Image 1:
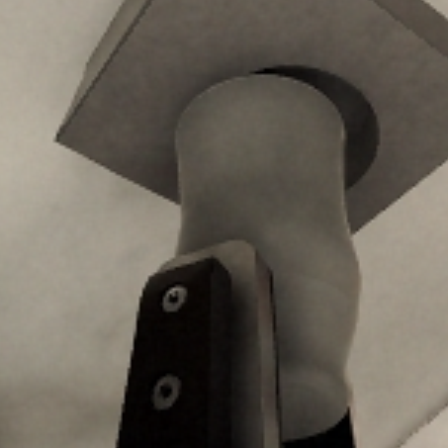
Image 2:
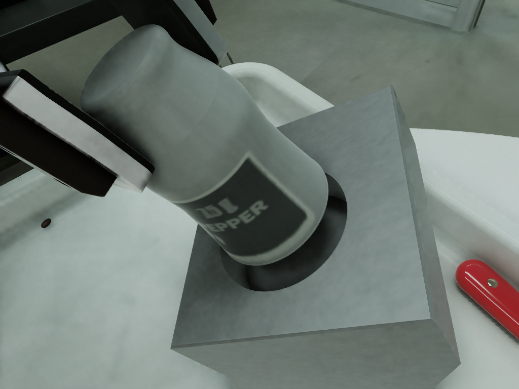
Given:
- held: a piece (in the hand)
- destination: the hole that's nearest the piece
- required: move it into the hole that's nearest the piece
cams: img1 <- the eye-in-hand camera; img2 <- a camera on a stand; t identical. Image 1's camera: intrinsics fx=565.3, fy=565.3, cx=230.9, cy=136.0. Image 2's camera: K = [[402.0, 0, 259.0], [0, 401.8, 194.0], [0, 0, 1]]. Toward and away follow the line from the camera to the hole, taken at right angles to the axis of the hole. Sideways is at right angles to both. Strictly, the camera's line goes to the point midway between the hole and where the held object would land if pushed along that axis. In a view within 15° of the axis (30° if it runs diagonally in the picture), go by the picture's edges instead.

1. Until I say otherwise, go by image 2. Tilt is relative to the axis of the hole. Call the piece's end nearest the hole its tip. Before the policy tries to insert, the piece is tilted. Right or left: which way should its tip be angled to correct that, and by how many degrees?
Left, 4.0 degrees

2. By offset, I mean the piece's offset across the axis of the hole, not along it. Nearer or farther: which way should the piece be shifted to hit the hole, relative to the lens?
Nearer

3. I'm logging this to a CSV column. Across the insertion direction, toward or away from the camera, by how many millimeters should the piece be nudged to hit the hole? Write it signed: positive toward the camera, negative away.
7.4
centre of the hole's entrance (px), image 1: (287, 144)
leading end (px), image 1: (260, 143)
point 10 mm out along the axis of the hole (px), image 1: (288, 168)
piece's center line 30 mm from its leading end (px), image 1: (263, 233)
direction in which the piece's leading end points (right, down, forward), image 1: [0.01, -0.66, 0.75]
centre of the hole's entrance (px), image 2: (279, 224)
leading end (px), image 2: (270, 206)
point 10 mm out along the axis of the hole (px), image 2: (264, 208)
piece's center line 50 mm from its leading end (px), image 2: (173, 116)
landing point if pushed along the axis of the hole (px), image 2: (273, 209)
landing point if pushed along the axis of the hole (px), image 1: (259, 138)
